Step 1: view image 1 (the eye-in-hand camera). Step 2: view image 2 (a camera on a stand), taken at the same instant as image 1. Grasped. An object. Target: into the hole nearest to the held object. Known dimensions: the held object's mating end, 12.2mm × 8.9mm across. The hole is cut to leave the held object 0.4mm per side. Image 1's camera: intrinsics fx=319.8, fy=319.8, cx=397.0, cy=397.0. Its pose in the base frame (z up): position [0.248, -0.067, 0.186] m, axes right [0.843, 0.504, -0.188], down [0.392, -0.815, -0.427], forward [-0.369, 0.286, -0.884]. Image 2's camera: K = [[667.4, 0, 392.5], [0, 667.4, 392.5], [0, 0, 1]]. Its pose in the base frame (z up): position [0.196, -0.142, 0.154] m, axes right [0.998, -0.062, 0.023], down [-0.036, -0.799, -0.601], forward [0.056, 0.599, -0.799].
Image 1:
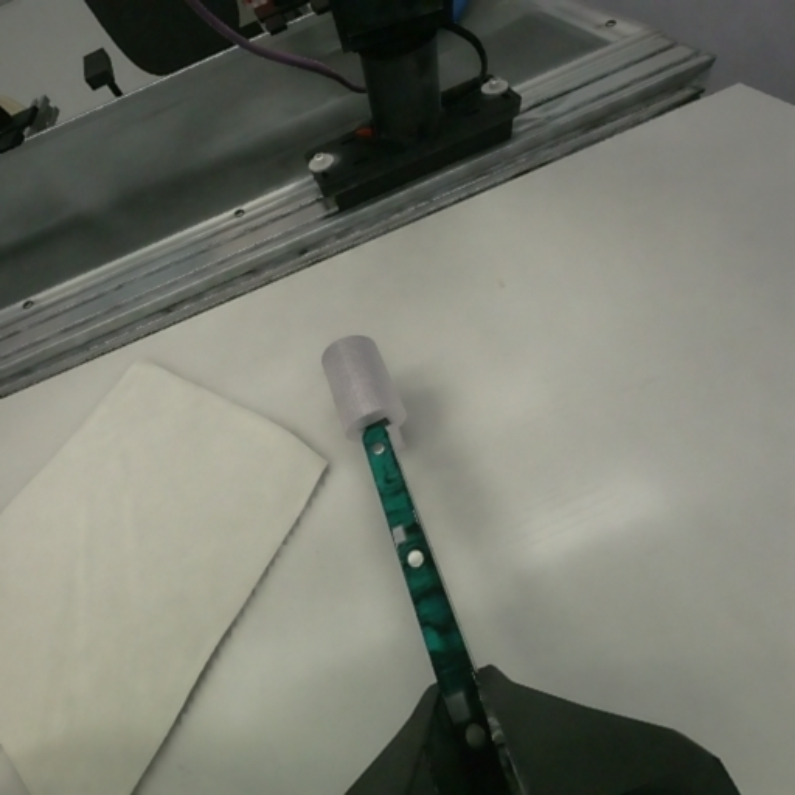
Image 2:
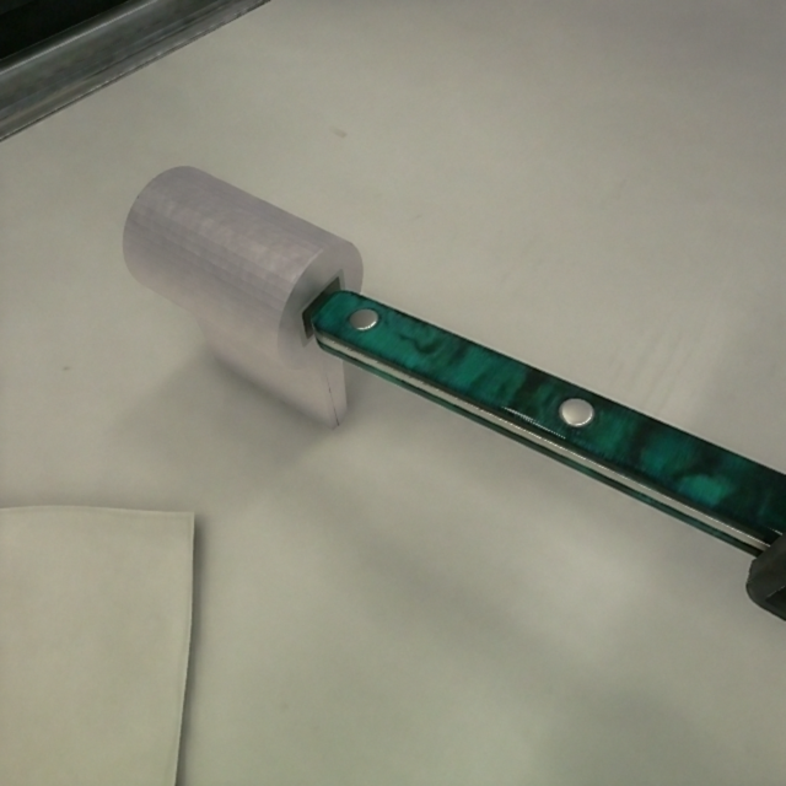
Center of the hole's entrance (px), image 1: (376, 426)
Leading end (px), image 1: (373, 429)
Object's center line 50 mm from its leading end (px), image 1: (411, 537)
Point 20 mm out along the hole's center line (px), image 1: (391, 464)
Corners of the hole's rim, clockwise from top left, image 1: (360, 429), (386, 416), (392, 423), (367, 435)
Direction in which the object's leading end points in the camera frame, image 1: [-0.32, -0.76, 0.56]
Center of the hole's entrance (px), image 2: (322, 308)
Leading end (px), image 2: (321, 314)
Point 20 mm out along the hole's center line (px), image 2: (399, 348)
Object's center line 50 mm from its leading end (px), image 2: (533, 409)
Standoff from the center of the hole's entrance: 0.0011 m
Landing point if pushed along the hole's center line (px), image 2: (317, 311)
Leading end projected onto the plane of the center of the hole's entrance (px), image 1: (373, 427)

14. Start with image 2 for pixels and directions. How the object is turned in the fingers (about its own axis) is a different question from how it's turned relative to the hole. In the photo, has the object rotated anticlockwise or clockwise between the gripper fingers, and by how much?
It has rotated 4.6° anticlockwise between the fingers.

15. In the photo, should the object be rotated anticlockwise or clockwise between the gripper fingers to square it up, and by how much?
It should be rotated 4.6° clockwise between the fingers.

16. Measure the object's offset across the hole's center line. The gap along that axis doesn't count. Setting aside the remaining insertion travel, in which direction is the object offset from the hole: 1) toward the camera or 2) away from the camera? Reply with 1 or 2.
1

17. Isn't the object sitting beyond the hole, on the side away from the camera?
No

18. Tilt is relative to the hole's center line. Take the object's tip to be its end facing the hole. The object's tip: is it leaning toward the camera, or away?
away

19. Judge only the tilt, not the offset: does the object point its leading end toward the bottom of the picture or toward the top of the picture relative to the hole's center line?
Down

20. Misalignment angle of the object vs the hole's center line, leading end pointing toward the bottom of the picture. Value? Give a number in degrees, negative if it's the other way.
3.2

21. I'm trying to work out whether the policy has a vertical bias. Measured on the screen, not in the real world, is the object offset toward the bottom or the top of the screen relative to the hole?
Bottom

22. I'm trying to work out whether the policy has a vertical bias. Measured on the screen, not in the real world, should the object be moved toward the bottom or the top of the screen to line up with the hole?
Top

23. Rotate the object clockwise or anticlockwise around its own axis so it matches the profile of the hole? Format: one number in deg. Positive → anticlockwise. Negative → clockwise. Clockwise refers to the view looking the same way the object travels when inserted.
0.6
